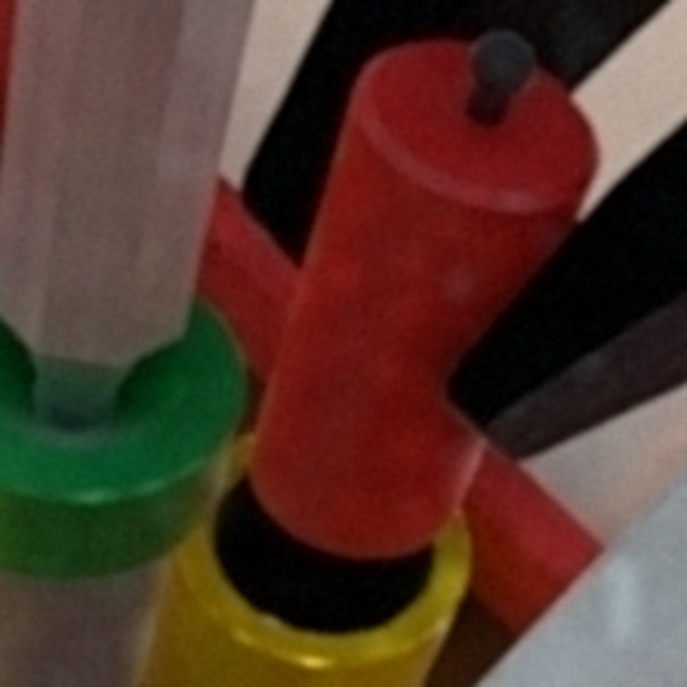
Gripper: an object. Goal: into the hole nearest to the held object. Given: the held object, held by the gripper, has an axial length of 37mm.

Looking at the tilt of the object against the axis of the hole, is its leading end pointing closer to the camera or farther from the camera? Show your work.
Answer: If it were straight, the object would be seen about 38° from end-on
It's seen about 42° from end-on
Its top leans 42 - 38 = 4° farther from the camera, so its leading end points closer to the camera
Answer: closer

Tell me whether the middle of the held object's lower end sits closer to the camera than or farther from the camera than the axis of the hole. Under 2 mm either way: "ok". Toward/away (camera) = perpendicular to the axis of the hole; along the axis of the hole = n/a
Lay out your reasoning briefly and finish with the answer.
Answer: Leading end at x=354, y=479, hole at x=328, y=537
Gap along the axis ≈ 6.4 mm
Pushed straight in, it lands at x=335, y=533
Its miss has a component of 5.7 px farther from the camera
Scale that way ≈ 11.94 px/mm
Offset = 5.7 / 11.94 = 0.5 mm
Answer: ok
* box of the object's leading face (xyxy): [246, 400, 458, 563]
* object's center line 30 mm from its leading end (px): x=474, y=141
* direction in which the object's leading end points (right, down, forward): [-0.38, 0.67, 0.63]
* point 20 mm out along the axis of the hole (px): x=392, y=354
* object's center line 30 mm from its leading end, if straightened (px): x=467, y=163
